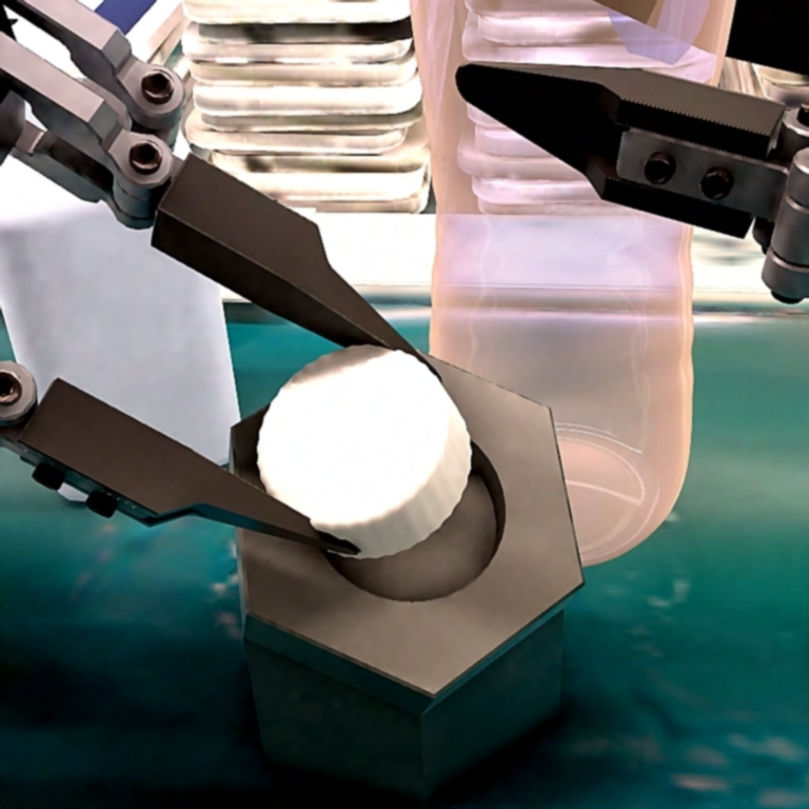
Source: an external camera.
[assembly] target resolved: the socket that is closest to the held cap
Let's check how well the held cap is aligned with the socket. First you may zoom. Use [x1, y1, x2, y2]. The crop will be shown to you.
[150, 280, 600, 730]
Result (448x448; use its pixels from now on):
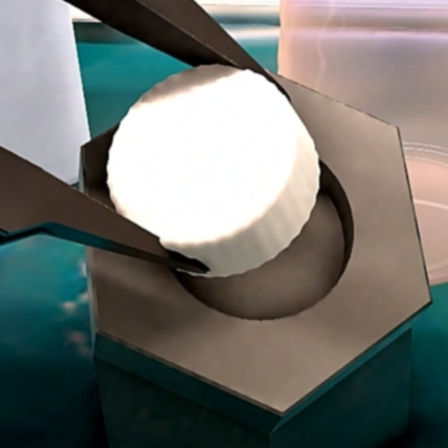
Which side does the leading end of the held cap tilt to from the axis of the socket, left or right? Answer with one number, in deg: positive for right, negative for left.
26
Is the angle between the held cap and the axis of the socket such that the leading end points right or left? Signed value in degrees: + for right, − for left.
26
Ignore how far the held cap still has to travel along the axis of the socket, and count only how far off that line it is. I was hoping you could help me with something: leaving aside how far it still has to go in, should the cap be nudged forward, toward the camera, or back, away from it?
forward
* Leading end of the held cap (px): (226, 185)
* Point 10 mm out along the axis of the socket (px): (264, 204)
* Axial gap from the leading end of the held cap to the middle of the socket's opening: 1.04 cm
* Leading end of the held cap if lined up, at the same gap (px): (264, 203)
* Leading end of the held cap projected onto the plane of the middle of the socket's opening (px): (219, 205)
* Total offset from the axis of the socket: 0.79 cm
